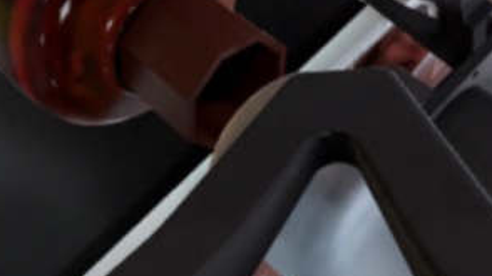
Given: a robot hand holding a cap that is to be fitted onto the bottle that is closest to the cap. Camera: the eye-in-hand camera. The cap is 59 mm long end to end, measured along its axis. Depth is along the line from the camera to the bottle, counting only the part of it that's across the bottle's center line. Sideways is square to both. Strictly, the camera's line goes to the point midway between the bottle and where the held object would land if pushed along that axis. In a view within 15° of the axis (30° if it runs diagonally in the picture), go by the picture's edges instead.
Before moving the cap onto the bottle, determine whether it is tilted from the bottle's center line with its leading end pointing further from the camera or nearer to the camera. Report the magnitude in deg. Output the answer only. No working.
9 deg further
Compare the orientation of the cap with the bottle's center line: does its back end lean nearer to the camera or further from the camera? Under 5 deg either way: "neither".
nearer
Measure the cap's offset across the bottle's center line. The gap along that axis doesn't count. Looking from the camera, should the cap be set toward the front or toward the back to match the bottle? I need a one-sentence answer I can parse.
It should be set toward the front.
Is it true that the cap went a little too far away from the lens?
Yes
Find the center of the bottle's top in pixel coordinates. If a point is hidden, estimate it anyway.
[238, 93]
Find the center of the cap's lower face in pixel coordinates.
[279, 149]
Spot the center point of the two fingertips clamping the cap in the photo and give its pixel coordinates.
[354, 145]
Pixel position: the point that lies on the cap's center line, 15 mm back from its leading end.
[345, 204]
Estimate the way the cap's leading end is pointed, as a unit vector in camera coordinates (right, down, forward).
[-0.57, -0.42, 0.71]
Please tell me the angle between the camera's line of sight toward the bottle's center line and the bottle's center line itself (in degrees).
57
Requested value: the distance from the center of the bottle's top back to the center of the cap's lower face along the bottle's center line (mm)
11.0
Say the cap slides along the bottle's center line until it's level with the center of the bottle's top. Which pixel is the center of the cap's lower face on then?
[233, 111]
